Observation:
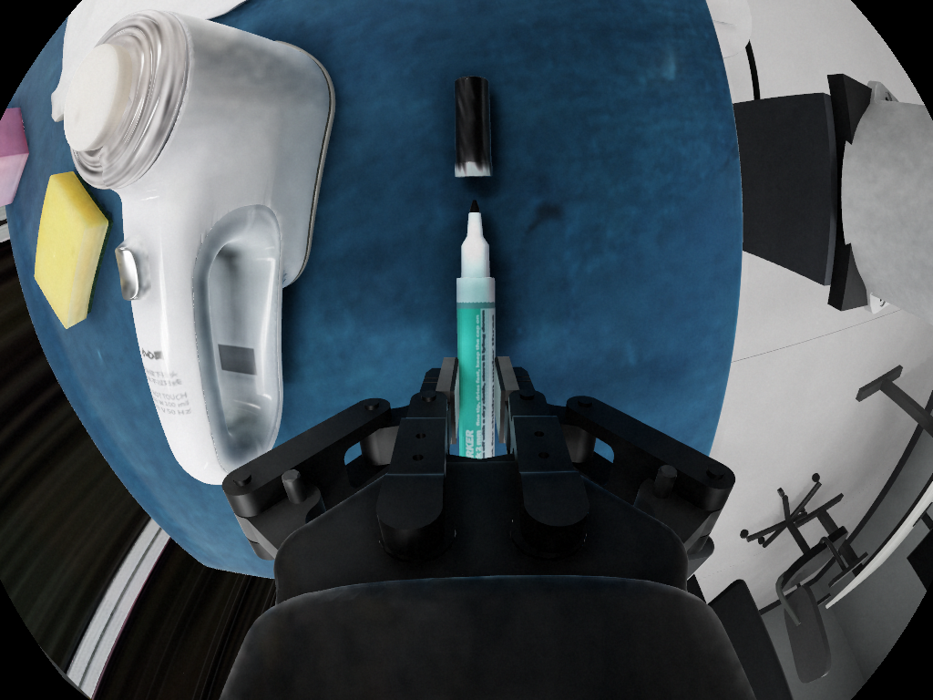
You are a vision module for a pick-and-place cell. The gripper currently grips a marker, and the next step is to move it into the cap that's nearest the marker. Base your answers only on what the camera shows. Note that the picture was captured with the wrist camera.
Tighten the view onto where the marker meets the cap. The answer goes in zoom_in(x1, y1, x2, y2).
zoom_in(440, 150, 560, 270)
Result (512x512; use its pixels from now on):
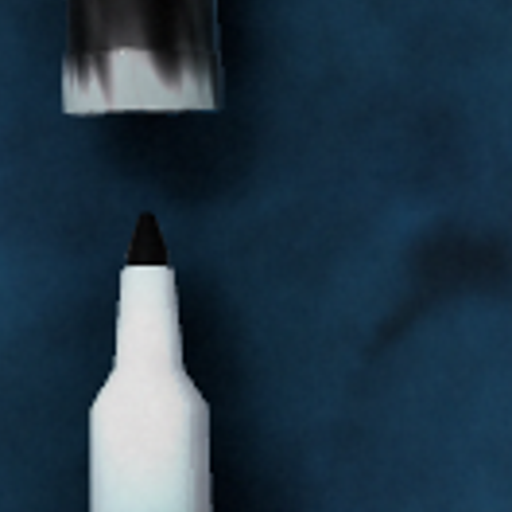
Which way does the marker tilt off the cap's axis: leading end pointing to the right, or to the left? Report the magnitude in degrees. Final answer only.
Right, 0.2°
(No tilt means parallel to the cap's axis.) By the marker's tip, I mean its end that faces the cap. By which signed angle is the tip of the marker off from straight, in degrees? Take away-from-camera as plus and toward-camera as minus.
+18.2°
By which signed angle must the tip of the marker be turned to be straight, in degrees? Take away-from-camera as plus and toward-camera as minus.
-18.2°
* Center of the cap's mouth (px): [142, 113]
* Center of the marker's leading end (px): [146, 214]
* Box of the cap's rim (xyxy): [81, 111, 204, 114]
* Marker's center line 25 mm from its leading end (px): [150, 457]
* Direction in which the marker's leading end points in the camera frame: [-0.01, -0.99, -0.15]
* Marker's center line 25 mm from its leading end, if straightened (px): [150, 454]
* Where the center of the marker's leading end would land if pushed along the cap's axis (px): [144, 112]
